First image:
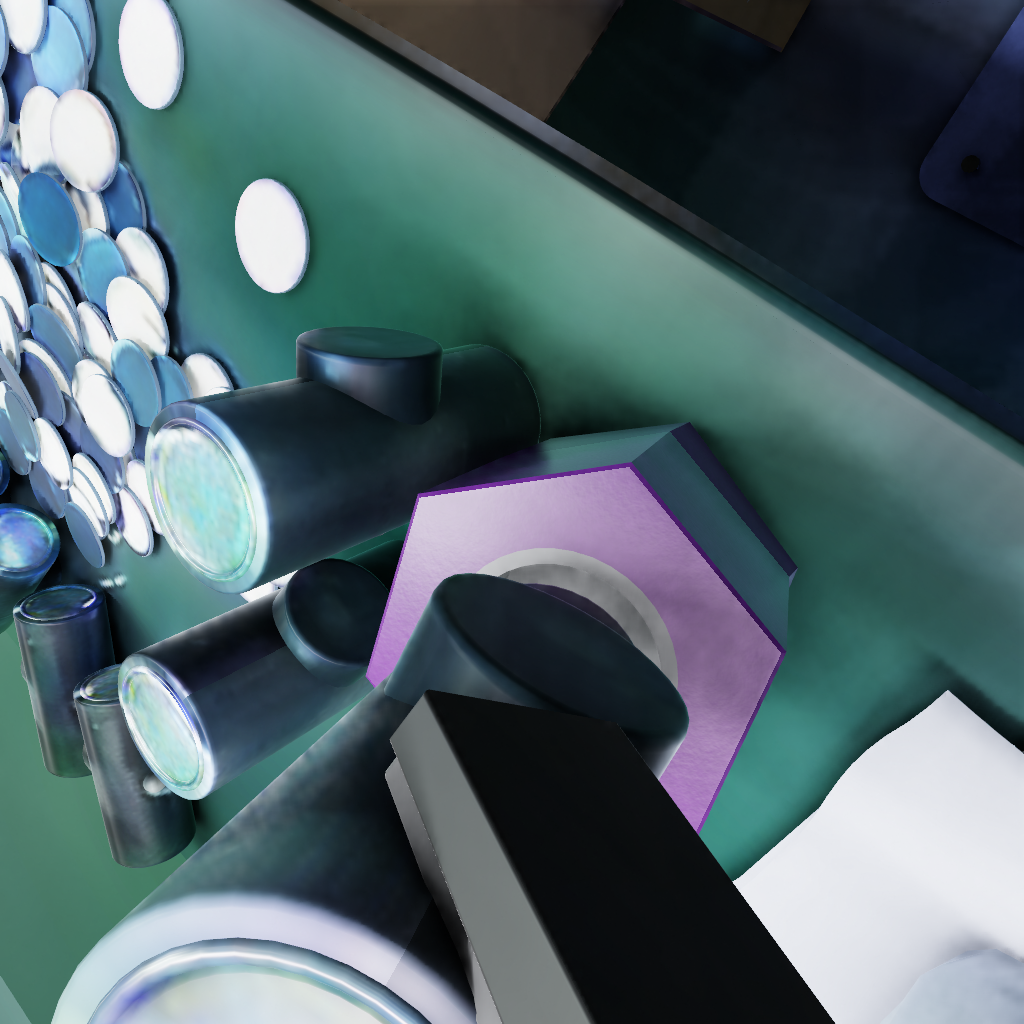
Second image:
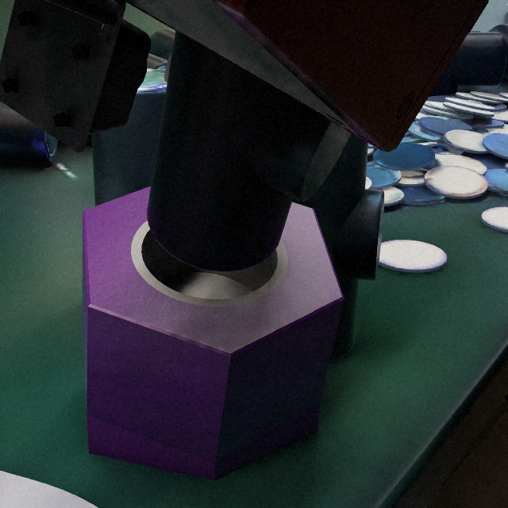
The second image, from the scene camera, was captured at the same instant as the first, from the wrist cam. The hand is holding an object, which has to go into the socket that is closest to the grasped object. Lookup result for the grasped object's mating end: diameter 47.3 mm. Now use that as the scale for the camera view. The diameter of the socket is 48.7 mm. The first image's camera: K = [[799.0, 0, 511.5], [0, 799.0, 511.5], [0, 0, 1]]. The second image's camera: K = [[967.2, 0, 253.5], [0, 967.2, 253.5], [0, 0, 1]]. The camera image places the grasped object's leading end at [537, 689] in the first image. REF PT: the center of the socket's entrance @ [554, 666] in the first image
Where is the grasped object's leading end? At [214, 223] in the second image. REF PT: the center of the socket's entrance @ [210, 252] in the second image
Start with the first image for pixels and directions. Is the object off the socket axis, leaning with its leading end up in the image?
no
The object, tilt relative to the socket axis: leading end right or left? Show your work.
Leading end at [537, 689]
50 mm back along its center line: [475, 805]
If it were straight, that would be at [440, 822]
The difference has a component of 34.8 px right
At about 6.08 px/mm, that's 34.8 / 6.08 = 5.7 mm
Its rear end leans asin(5.7 / 50) = 7° that way, so its leading end points left
Final answer: left
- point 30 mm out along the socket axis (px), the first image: [511, 726]
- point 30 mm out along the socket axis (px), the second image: [217, 184]
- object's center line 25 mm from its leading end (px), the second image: [226, 170]
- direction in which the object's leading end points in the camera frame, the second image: [-0.19, 0.67, 0.72]
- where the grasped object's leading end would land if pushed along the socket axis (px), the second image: [210, 252]
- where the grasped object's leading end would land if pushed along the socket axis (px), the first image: [554, 665]
